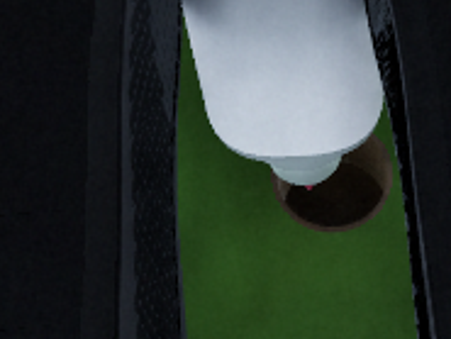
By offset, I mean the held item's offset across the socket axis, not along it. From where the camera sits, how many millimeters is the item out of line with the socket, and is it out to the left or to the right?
2 mm, to the left
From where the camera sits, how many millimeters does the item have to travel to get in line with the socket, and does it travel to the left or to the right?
2 mm, to the right
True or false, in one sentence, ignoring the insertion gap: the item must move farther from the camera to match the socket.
True, it must move farther from the camera.
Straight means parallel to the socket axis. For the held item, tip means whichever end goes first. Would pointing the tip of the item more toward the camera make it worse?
Yes
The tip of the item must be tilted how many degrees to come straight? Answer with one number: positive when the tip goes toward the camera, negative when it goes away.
-7°
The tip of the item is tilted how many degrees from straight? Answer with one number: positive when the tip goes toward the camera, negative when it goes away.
+7°
